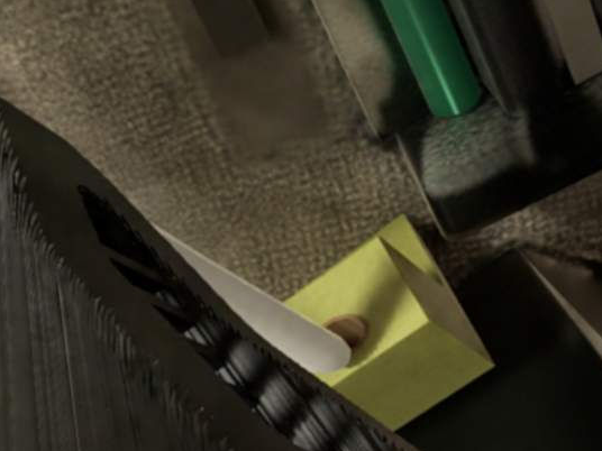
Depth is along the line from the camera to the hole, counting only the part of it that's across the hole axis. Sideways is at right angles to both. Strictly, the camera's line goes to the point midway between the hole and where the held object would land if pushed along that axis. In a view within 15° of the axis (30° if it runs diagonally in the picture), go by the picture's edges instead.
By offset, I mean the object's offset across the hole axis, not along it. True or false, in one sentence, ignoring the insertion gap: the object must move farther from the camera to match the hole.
True, it must move farther from the camera.
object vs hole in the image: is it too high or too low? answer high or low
low
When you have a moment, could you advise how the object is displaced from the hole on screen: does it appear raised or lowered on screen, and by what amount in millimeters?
Lowered, 4 mm
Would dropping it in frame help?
No
